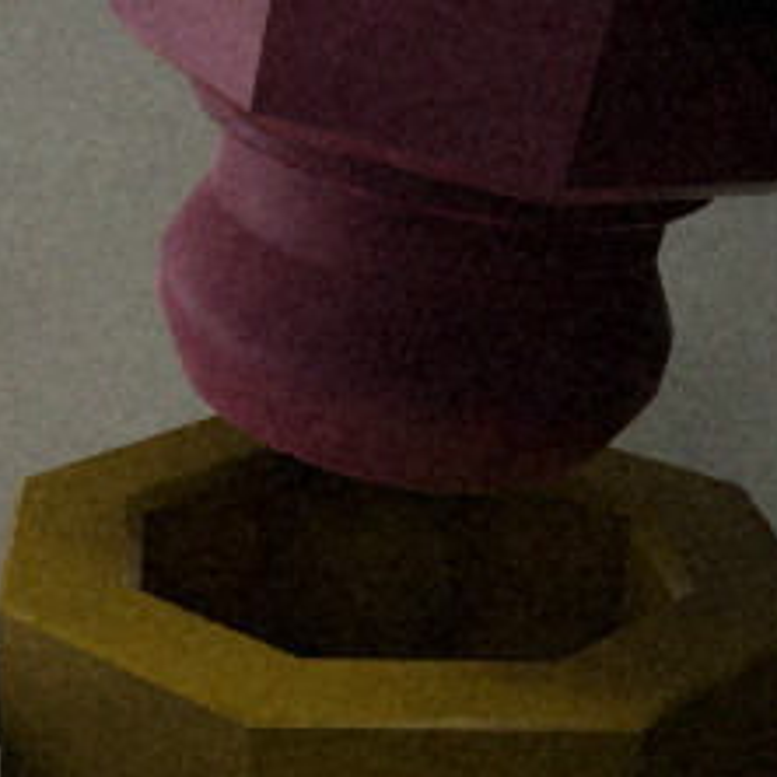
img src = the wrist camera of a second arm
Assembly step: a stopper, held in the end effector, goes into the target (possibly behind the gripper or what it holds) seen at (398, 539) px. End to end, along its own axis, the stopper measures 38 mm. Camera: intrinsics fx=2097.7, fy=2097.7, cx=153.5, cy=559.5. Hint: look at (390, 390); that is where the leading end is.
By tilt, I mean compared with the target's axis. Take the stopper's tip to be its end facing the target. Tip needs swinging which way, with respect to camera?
Toward the camera.
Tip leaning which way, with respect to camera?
Away from the camera.
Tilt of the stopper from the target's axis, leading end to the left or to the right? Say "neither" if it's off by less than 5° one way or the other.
Left
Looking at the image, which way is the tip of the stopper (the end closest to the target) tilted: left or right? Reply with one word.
left
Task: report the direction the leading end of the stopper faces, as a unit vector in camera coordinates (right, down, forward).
[-0.15, 0.85, 0.50]
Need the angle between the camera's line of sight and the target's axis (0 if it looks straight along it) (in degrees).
67
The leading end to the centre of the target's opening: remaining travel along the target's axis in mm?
7.1 mm
